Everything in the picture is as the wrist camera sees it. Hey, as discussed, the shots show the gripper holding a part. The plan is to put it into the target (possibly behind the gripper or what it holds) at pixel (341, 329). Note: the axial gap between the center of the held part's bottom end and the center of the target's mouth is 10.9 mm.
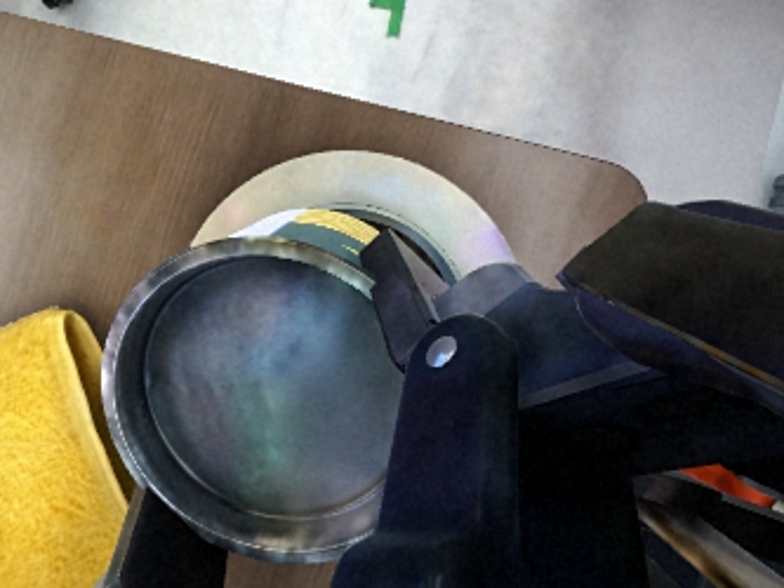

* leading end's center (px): x=311, y=315
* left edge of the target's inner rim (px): x=223, y=327
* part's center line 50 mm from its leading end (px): x=270, y=398
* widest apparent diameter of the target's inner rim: 244 px
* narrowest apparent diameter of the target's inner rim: 239 px
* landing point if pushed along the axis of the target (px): x=314, y=312
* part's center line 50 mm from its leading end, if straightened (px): x=286, y=339

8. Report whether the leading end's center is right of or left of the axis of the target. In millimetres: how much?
left, 9 mm

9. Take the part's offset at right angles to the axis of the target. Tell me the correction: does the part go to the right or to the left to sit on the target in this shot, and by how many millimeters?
To the right, 9 millimeters

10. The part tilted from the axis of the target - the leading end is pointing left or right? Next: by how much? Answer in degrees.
right, 4°

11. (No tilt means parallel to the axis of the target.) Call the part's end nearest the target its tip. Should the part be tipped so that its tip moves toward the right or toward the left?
Its tip should move toward the left.

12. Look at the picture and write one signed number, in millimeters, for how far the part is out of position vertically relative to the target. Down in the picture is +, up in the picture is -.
-5 mm

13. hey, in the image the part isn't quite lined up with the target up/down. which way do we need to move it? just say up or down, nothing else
down

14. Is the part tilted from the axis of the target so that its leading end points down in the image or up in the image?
up

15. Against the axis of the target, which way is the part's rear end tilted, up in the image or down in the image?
down
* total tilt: 14°
